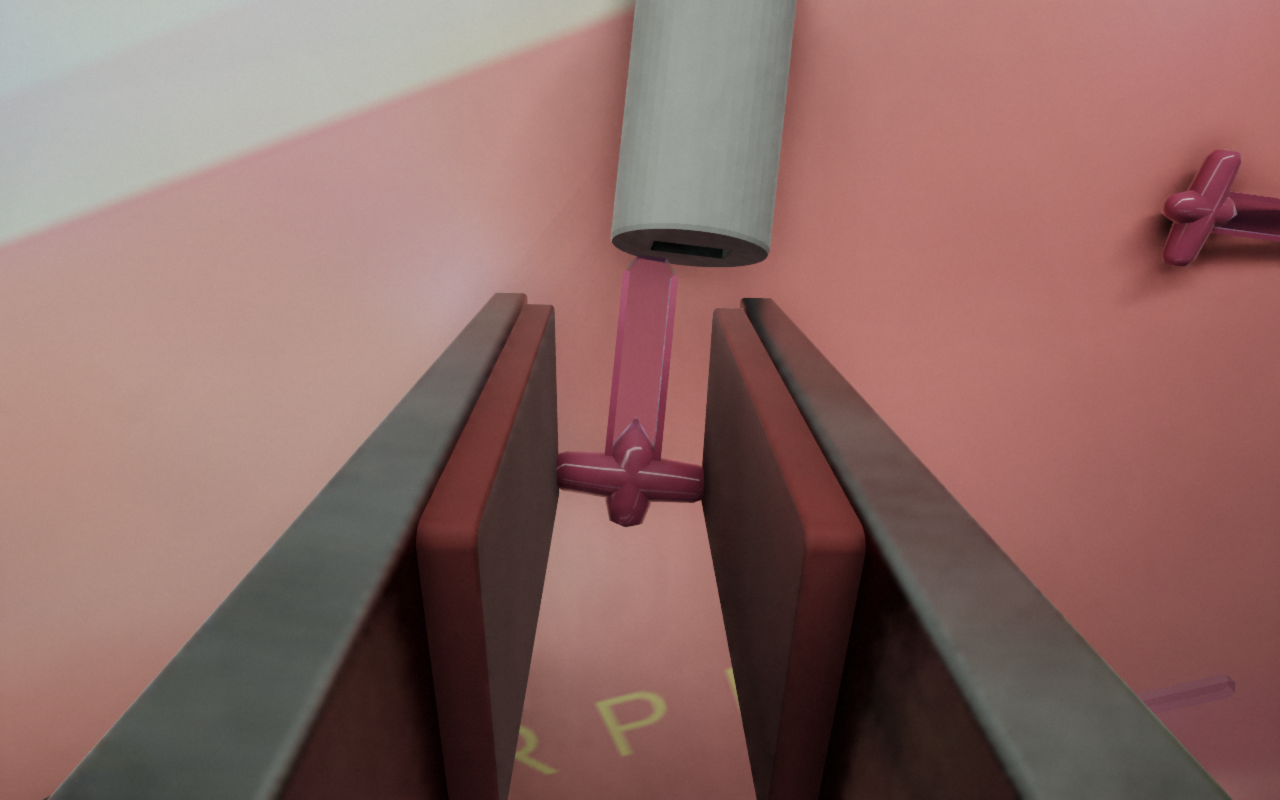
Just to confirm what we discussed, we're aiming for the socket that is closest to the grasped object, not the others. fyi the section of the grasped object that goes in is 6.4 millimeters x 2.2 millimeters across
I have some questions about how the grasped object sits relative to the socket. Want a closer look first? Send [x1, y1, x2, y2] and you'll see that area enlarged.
[430, 90, 910, 570]
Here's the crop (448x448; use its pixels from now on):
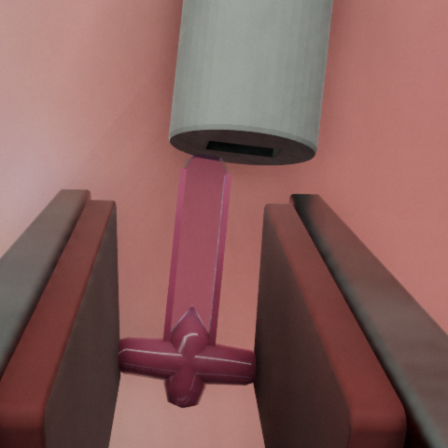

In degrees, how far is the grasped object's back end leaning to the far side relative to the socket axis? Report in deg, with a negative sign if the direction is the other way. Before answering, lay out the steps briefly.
Leading end at (207, 157)
30 mm back along its center line: (183, 397)
If it were straight, that would be at (181, 396)
The difference has a component of 1.6 px to the near side
At about 1.36 px/mm, that's 1.6 / 1.36 = 1.2 mm
Its back end leans asin(1.2 / 30) = 2° that way, so its leading end points to the far side
So: -2

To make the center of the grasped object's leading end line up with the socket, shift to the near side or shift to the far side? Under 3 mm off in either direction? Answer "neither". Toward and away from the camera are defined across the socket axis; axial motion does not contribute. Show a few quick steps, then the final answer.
Leading end at (207, 157), socket at (241, 149)
Gap along the axis ≈ 3.2 mm
Pushed straight in, it lands at (209, 132)
Its miss has a component of 13.9 px to the near side
Scale that way ≈ 1.82 px/mm
Offset = 13.9 / 1.82 = 7.6 mm
So: Far side

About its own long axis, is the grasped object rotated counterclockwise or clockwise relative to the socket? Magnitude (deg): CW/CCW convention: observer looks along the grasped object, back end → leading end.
2° counterclockwise

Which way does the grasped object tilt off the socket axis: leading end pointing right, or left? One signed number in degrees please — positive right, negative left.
-1

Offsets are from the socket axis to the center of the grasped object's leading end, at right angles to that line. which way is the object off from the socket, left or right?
left
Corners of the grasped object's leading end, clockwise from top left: (185, 152), (230, 157), (228, 161), (184, 156)
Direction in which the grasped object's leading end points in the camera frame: [0.10, -0.99, 0.04]
